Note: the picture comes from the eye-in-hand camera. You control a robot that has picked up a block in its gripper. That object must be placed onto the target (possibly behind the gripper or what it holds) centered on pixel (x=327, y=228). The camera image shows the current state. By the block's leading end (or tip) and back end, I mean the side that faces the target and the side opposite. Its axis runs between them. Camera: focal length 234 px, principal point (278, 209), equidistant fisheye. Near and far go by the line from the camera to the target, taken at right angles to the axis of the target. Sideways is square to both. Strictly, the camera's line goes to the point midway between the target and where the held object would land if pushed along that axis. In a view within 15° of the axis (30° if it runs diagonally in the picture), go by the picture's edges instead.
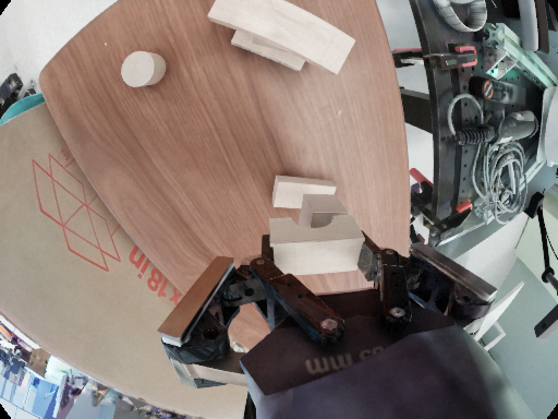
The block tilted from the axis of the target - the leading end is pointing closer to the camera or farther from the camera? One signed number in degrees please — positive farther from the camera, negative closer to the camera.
+4

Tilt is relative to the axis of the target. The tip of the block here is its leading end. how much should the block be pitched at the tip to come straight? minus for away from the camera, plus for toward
+4°

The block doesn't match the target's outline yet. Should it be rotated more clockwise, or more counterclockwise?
It should be rotated more clockwise.

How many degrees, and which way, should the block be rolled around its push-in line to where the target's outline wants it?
6° clockwise.

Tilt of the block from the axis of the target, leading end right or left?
right

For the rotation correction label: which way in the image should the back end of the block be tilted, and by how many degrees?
Right, 4°

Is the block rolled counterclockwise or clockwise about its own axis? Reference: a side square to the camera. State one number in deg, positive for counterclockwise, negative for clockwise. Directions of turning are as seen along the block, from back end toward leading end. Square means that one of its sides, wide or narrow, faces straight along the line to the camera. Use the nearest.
-17

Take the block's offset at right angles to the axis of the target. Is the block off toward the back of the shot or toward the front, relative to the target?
Toward the front

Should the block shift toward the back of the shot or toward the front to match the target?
Toward the back

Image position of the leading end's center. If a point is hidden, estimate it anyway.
(310, 232)

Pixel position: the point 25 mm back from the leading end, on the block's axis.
(316, 254)

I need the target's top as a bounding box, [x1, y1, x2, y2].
[305, 212, 349, 244]

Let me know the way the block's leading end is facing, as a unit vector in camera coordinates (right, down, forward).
[-0.06, -0.51, 0.86]

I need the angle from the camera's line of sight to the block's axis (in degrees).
38°

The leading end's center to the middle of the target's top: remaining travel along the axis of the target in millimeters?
3.5 mm

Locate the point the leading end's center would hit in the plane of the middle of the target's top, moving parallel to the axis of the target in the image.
(309, 229)

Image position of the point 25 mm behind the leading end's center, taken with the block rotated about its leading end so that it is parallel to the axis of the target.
(320, 255)

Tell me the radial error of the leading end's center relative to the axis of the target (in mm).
14.4 mm

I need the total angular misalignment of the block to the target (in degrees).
6°
